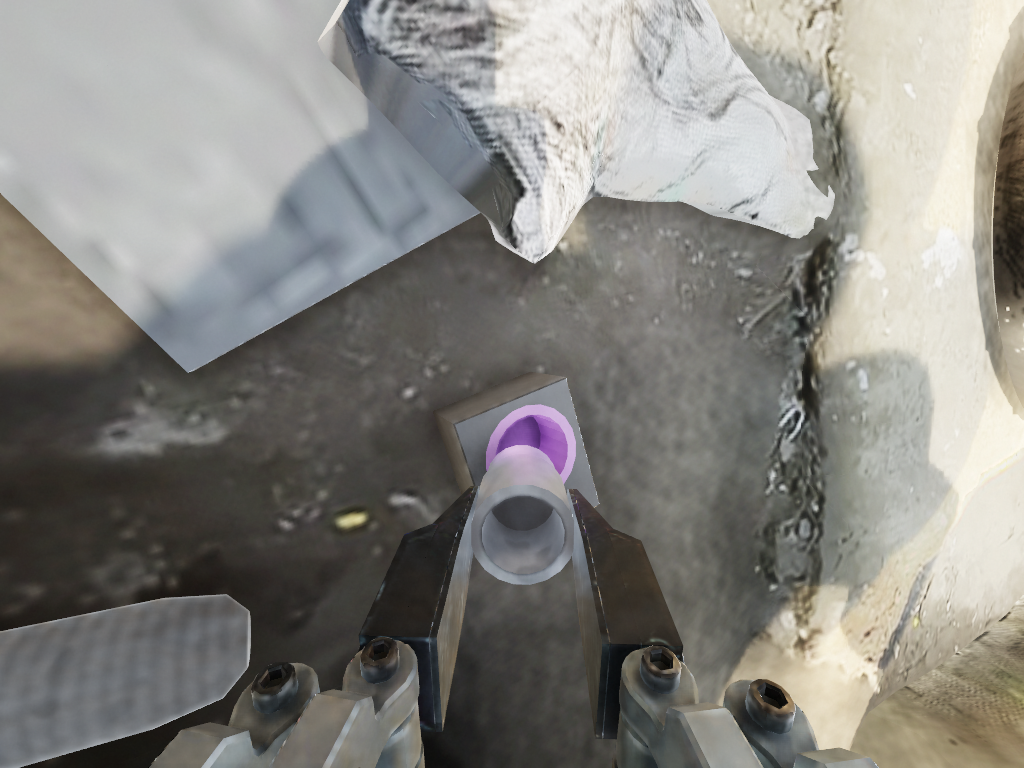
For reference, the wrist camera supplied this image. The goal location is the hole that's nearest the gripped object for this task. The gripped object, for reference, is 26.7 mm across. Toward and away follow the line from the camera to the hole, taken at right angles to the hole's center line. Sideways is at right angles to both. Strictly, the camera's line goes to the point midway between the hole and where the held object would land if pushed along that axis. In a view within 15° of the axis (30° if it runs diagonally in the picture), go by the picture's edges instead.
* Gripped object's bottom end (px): (521, 478)
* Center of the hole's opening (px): (533, 454)
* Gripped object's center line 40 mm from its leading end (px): (523, 535)
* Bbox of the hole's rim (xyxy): [495, 414, 567, 494]
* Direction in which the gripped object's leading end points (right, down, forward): [0.01, -0.14, 0.99]
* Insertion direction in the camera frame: [-0.42, -0.10, 0.90]
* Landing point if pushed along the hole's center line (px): (506, 468)
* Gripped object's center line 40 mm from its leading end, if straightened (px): (588, 524)
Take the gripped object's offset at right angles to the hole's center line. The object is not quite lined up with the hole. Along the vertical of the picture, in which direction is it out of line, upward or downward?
Downward
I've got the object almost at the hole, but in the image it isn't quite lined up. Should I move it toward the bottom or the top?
top
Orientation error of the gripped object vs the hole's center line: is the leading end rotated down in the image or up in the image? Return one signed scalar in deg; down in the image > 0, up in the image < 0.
-16
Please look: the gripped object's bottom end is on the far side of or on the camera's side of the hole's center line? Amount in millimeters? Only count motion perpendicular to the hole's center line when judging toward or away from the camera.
Camera's side, 7 mm
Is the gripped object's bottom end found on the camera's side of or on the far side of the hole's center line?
Camera's side
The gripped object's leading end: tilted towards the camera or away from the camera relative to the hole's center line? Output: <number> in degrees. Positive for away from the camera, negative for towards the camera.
20
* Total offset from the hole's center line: 12 mm
